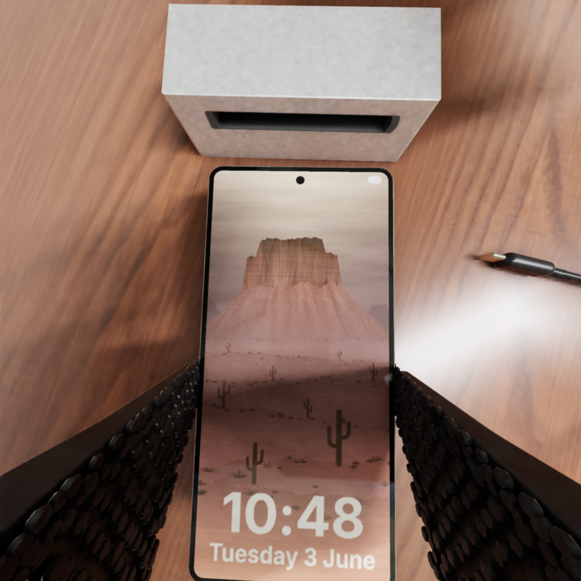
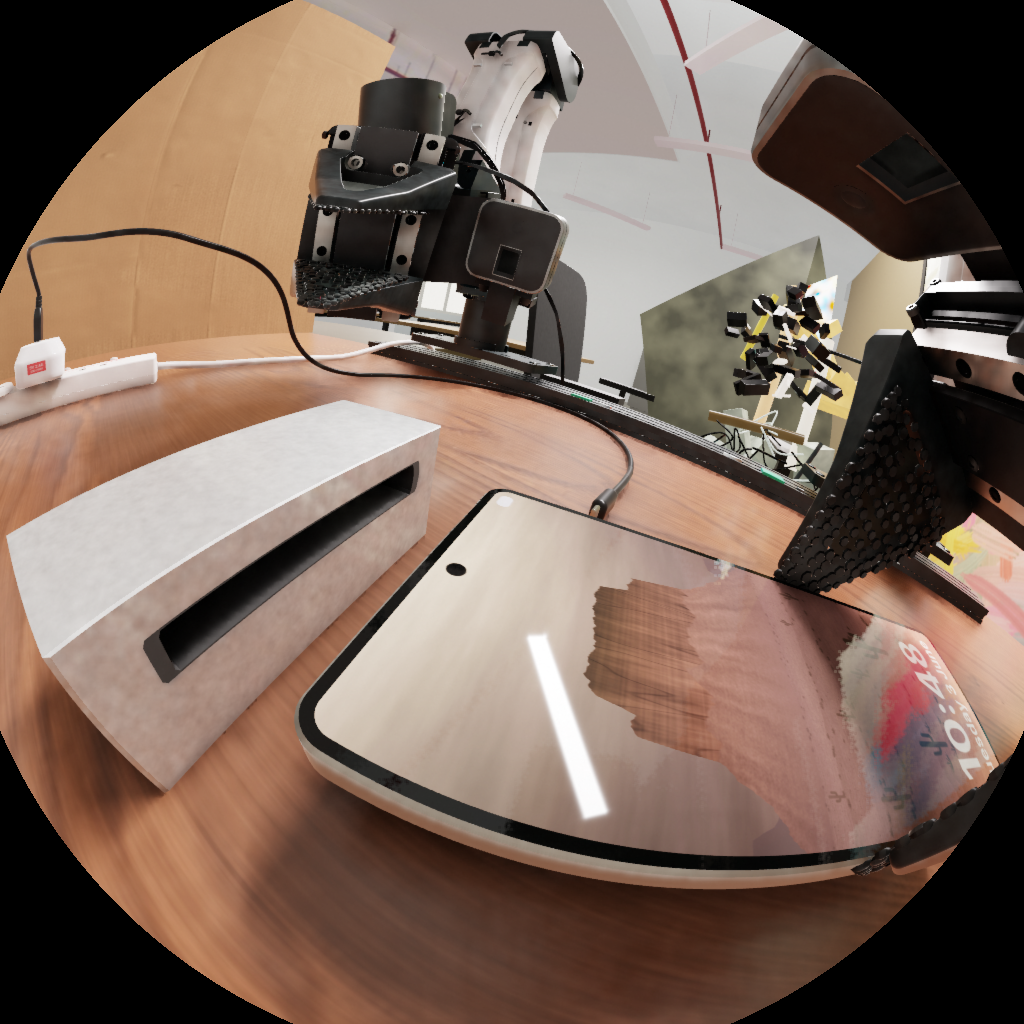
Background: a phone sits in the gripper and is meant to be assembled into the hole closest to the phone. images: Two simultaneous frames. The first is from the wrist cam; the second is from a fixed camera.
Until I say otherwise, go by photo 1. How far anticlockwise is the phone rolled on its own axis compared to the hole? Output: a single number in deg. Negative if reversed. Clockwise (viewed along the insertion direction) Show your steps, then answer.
Across its leading end, its midline runs from (217, 169) to (385, 172)
Matched to the hole, that would run from (217, 169) to (385, 172)
So it's rolled about 0°
Answer: 0
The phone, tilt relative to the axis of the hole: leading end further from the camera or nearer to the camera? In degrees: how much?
0 degrees
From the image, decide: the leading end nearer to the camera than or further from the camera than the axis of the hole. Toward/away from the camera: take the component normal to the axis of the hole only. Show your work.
Photo 1: leading end at (300, 171), hole at (302, 122)
Photo 2: leading end at (421, 574), hole at (320, 539)
Let g be the gap along the axis, d the offset away from photo 1's camera, and s the offset to the right in photo 1
s ≈ 0.3 mm
In photo 1 it looks 17.1 mm out along the axis: 0.77 g + 0.64 d = 17.1
In photo 2 it looks -1.9 mm across the axis (down is positive): 0.73 d - 0.68 s = -1.9
Solving: g = 24.1 mm, d = -2.3 mm
Answer: nearer
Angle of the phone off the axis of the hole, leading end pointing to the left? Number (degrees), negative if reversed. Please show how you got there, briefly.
Leading end at (300, 171)
50 mm back along its center line: (297, 285)
If it were straight, that would be at (296, 285)
The difference has a component of 1.5 px to the right
At about 2.38 px/mm, that's 1.5 / 2.38 = 0.6 mm
Its rear end leans asin(0.6 / 50) = 1° that way, so its leading end points to the left
Answer: 1
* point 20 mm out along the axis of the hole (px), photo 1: (300, 164)
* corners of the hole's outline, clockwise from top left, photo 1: (211, 111), (393, 116), (384, 132), (218, 128)
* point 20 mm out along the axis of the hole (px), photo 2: (399, 576)
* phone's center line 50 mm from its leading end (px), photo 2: (683, 663)
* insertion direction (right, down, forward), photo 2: [-0.93, -0.32, 0.17]
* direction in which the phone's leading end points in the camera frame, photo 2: [-0.94, -0.31, 0.16]
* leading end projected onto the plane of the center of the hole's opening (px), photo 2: (320, 529)
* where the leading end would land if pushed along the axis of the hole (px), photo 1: (302, 118)
